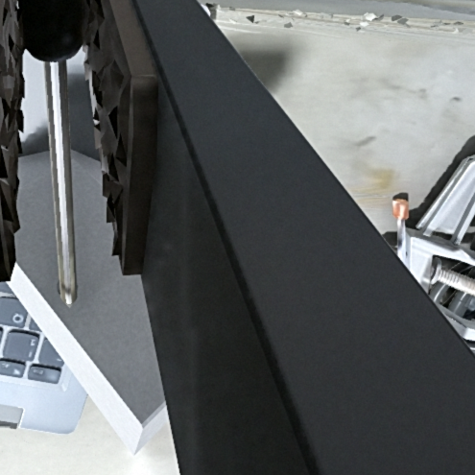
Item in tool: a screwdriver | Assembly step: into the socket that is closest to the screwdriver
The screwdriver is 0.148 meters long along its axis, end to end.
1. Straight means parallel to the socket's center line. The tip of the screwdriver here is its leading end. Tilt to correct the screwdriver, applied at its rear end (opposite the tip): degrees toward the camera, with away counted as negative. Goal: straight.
4.7°
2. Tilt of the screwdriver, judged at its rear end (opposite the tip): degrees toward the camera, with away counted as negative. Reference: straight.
-4.7°
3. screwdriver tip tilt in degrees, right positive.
5.1
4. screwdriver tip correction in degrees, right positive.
-5.1
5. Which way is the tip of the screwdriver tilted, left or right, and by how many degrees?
Right, 5.1 degrees
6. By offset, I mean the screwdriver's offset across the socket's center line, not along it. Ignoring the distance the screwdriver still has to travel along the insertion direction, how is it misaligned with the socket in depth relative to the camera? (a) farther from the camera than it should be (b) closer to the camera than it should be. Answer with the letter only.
b
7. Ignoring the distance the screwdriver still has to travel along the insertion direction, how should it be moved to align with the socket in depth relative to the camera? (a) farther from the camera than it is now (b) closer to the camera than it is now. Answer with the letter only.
a
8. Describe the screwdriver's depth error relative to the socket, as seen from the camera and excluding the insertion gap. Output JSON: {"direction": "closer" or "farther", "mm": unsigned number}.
{"direction": "closer", "mm": 8}
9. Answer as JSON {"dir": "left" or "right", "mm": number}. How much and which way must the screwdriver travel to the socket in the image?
{"dir": "left", "mm": 1}
